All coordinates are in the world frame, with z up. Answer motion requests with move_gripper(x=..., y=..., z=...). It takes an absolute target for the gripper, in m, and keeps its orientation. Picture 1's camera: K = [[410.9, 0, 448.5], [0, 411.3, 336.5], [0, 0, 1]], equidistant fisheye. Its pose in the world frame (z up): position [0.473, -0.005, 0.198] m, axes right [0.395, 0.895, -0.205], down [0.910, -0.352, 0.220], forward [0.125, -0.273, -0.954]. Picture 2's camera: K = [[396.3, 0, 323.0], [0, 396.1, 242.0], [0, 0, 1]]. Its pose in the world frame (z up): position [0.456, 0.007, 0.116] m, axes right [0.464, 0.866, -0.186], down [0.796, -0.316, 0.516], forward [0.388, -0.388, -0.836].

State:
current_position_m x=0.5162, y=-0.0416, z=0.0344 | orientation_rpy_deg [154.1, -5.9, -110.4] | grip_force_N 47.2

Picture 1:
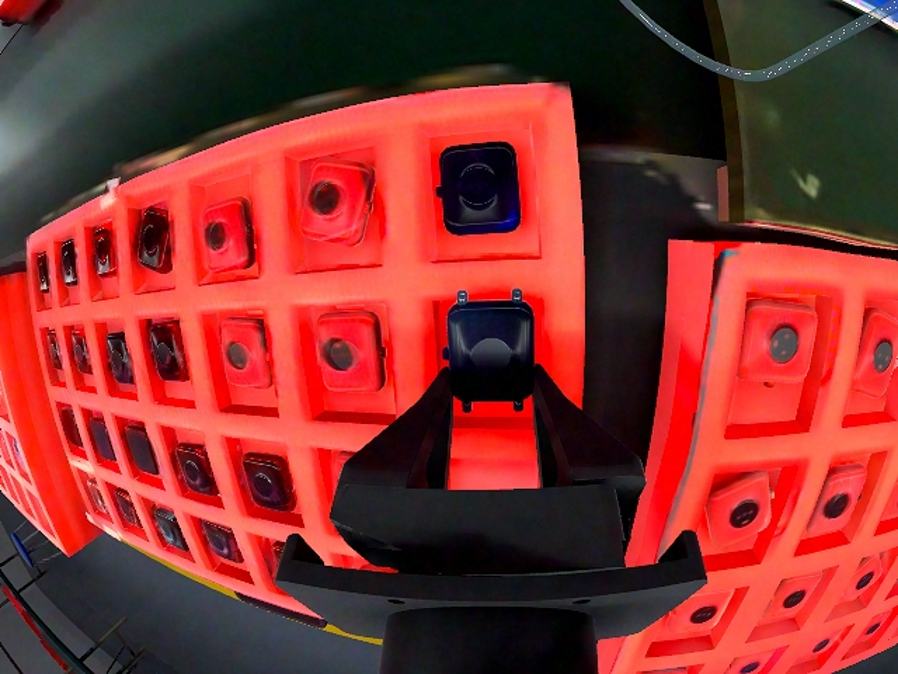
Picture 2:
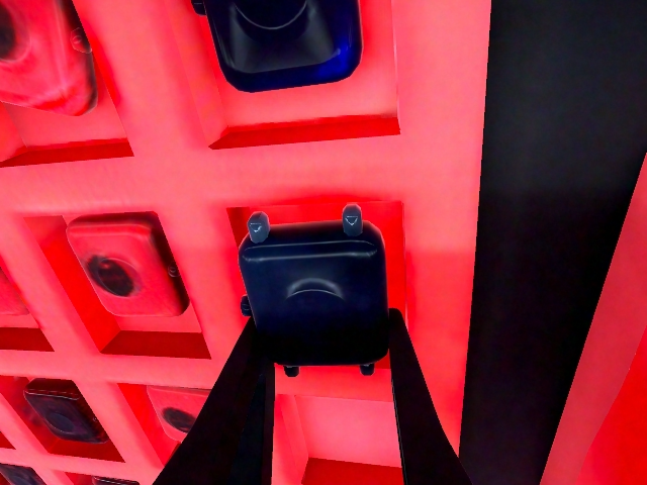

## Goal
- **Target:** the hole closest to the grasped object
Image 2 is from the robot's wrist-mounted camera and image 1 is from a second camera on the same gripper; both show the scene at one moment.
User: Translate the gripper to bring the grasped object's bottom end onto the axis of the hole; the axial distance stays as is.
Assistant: move_gripper(x=0.5257, y=-0.0477, z=0.0344)
